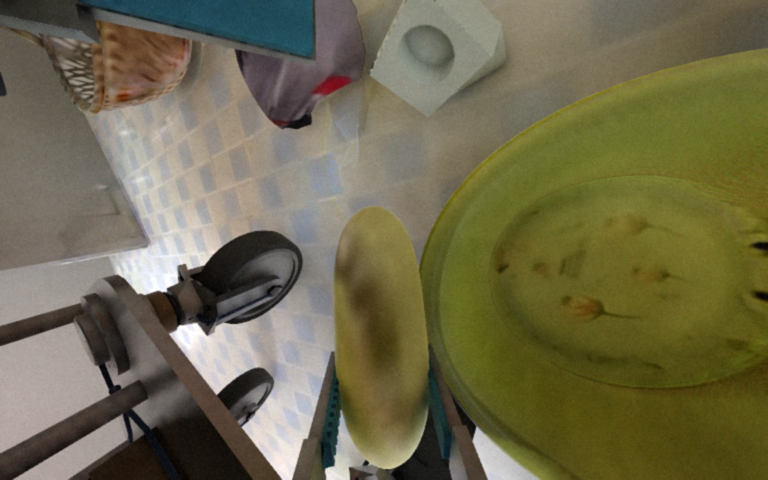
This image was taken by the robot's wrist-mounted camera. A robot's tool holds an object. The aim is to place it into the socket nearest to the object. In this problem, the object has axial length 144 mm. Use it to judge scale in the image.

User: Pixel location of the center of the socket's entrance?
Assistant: (425, 58)

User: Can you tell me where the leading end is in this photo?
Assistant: (372, 207)

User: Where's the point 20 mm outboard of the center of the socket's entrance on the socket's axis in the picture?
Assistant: (418, 77)

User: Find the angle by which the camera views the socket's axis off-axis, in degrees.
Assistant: 38°

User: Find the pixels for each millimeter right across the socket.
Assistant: 1.3

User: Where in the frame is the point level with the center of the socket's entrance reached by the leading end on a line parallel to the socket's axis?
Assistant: (424, 58)

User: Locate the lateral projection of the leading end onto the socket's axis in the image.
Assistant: (372, 207)

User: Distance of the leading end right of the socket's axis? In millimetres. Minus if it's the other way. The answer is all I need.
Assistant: -0.2

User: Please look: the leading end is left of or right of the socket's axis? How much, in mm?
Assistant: left, 0.2 mm

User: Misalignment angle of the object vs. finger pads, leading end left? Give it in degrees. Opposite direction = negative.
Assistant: +1

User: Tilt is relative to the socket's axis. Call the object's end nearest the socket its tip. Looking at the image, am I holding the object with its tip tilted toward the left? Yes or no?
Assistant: Yes
